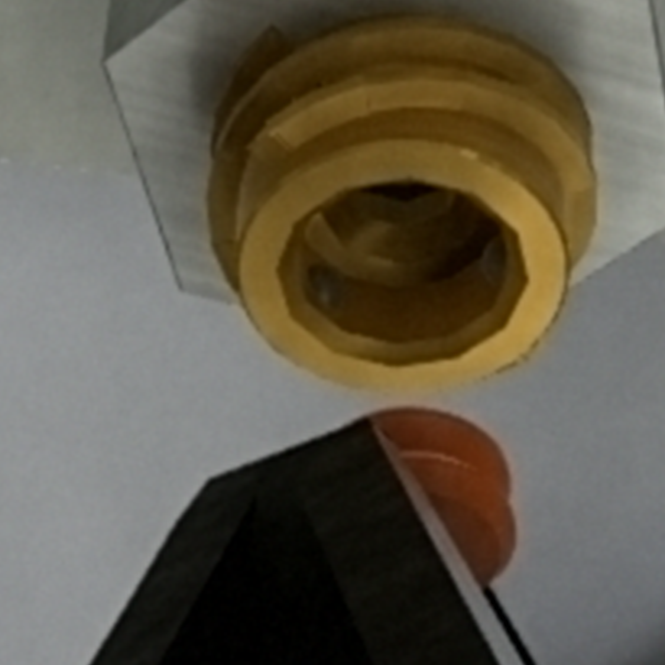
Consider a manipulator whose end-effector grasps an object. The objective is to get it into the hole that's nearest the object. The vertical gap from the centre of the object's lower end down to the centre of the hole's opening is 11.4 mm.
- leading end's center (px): (404, 469)
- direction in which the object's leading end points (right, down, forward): [-0.05, -0.65, 0.76]
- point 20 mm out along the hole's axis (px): (404, 518)
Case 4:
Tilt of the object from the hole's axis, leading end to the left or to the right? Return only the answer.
left
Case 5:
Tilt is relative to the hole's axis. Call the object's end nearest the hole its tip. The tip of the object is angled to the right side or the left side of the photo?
It is angled to the left side.
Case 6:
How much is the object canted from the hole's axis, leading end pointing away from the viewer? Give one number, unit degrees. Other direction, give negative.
1
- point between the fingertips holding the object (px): (380, 527)
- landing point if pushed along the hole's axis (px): (403, 336)
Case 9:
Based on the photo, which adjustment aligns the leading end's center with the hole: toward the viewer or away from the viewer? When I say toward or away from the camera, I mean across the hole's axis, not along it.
toward
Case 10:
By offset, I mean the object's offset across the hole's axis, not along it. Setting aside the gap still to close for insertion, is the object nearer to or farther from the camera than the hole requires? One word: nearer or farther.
farther
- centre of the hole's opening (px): (402, 274)
